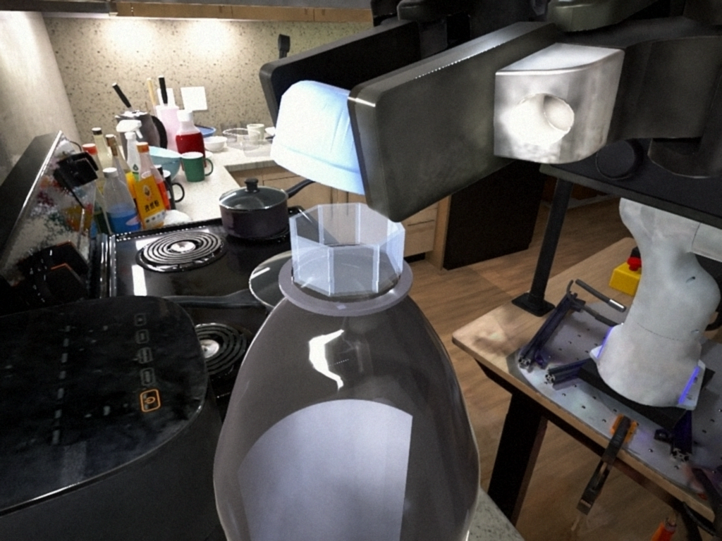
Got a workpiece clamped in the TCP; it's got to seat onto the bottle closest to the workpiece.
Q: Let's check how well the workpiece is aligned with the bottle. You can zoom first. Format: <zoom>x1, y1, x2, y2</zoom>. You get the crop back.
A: <zoom>250, 70, 480, 300</zoom>
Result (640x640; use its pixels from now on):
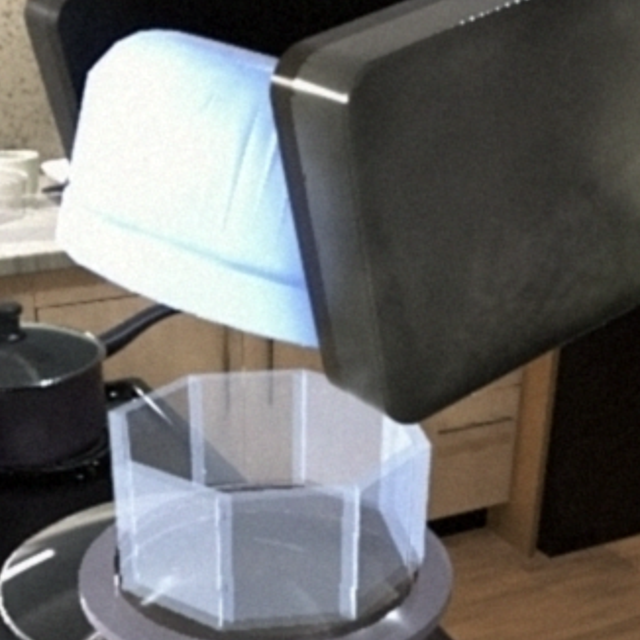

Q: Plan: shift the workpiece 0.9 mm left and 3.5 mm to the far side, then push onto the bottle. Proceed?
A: Not yet. Swing the workpiece's rear end 15 deg left and 6 deg to the near side, pivoting on its lower end. Then make that move, and guide it straight on.
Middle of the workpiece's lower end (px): [275, 290]
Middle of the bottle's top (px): [264, 427]
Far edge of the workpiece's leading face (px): [270, 251]
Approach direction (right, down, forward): [-0.01, 0.87, 0.50]
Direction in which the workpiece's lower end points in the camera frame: [-0.26, 0.89, 0.39]
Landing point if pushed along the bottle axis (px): [276, 444]
